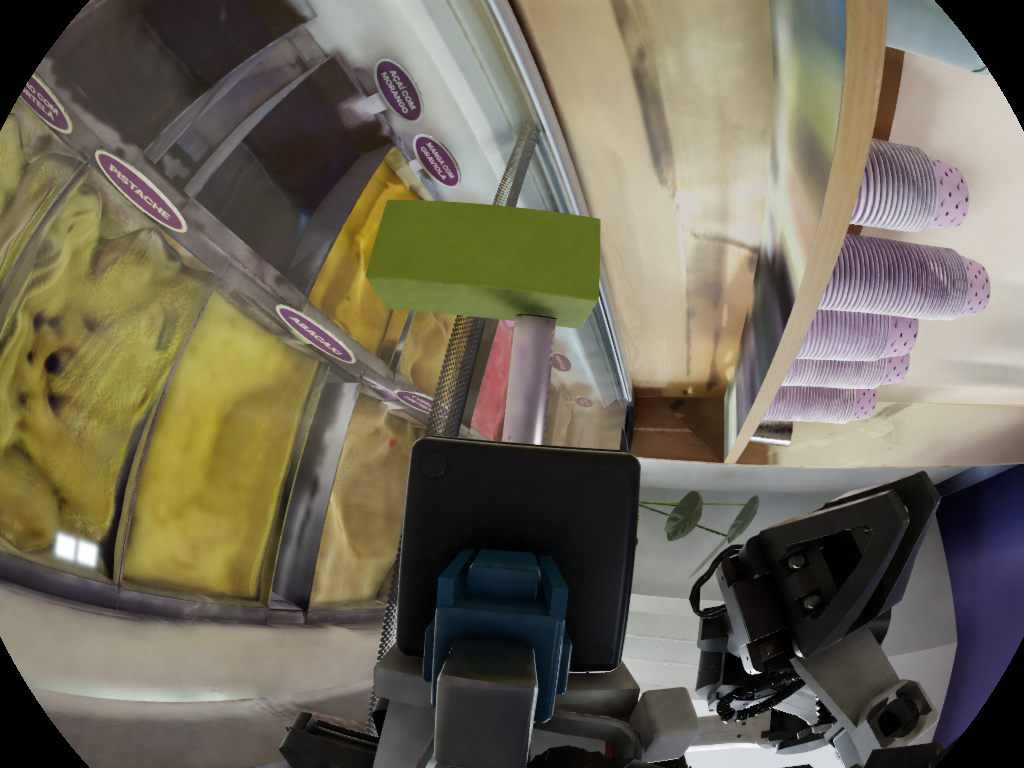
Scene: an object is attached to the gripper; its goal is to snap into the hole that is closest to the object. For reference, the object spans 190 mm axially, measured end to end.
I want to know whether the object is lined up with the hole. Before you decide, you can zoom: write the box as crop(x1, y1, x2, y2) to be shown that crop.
crop(450, 300, 640, 490)
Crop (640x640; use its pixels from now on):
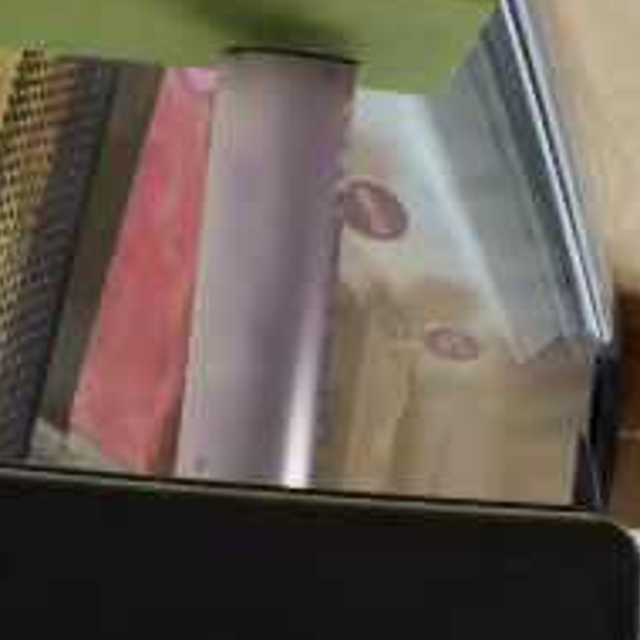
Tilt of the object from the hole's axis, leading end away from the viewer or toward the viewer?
toward
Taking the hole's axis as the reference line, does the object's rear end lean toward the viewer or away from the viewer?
away
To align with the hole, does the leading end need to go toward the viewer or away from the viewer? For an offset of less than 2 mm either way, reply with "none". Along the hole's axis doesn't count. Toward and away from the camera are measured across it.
away
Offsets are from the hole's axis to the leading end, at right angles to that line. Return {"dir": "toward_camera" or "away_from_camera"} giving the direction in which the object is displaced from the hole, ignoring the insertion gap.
{"dir": "toward_camera"}
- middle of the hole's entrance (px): (293, 56)
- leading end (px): (288, 58)
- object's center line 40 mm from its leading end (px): (255, 393)
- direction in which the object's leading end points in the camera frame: [0.10, -0.99, 0.10]
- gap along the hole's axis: 2.3 mm
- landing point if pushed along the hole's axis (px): (290, 41)
